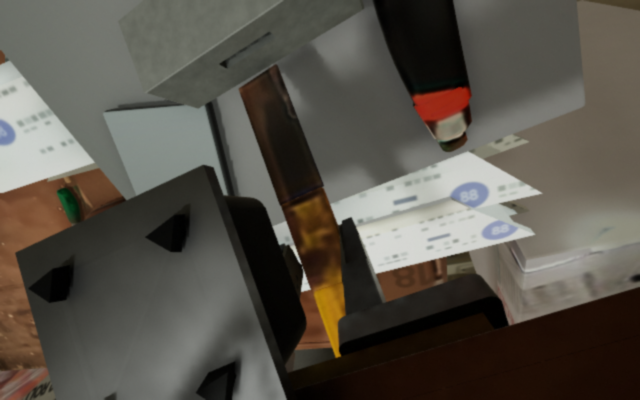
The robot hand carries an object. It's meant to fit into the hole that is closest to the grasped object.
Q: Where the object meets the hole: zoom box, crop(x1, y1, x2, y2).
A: crop(150, 0, 380, 230)
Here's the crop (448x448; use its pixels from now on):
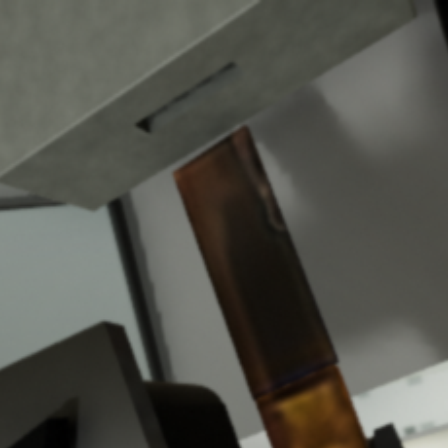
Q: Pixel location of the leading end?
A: (209, 150)
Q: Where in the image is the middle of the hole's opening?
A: (189, 99)
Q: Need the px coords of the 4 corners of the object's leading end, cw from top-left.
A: (172, 171), (244, 124), (247, 127), (176, 174)
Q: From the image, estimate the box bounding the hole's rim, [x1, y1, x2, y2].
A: [133, 60, 246, 134]
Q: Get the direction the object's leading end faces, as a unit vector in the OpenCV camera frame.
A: [-0.35, -0.92, 0.16]
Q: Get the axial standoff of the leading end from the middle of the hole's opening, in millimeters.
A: 5.7
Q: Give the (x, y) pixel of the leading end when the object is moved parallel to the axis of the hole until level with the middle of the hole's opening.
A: (201, 128)
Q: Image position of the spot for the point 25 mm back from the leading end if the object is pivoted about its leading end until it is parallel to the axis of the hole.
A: (244, 243)
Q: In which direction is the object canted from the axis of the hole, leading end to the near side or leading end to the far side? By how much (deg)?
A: 7° to the far side
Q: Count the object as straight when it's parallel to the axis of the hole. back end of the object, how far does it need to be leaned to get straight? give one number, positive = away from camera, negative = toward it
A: +7°
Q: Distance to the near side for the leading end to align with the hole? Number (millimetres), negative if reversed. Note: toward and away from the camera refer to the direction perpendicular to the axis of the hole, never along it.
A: 13.1
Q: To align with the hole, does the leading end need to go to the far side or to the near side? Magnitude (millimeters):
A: 13.1 mm to the near side
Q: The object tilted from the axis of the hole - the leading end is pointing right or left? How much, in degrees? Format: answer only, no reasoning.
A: 0°
